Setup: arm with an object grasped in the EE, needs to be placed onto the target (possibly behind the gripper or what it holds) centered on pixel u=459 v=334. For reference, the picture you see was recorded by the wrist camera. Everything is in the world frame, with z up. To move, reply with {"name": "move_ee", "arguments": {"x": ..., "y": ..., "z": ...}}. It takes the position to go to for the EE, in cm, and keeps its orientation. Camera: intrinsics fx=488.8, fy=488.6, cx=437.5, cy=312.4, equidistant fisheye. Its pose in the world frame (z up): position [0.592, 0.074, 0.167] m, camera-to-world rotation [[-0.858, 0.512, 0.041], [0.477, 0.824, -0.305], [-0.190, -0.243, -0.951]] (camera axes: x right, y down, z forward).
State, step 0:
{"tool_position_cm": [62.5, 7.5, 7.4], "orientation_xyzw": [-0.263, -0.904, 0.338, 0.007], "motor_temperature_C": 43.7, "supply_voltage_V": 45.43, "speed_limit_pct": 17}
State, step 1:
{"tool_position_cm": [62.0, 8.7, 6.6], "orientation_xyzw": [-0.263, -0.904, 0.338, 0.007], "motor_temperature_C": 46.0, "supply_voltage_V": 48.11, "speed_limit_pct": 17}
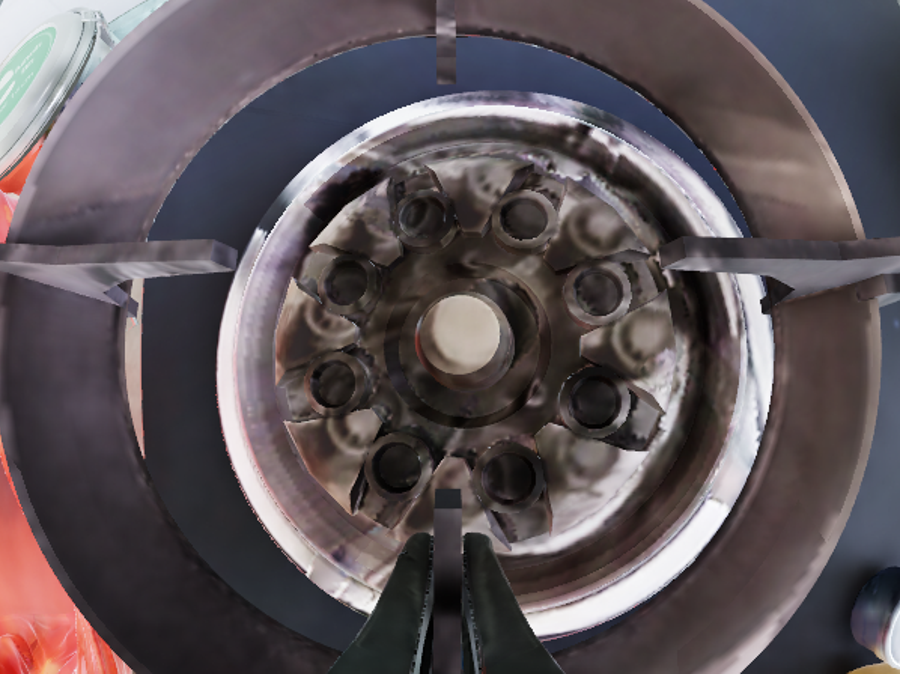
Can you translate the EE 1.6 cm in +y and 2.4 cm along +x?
{"name": "move_ee", "arguments": {"x": 64.4, "y": 10.3, "z": 6.6}}
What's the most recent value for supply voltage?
48.11 V
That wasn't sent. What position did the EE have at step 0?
[62.5, 7.5, 7.4]
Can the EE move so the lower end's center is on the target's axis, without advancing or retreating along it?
{"name": "move_ee", "arguments": {"x": 62.1, "y": 9.0, "z": 6.6}}
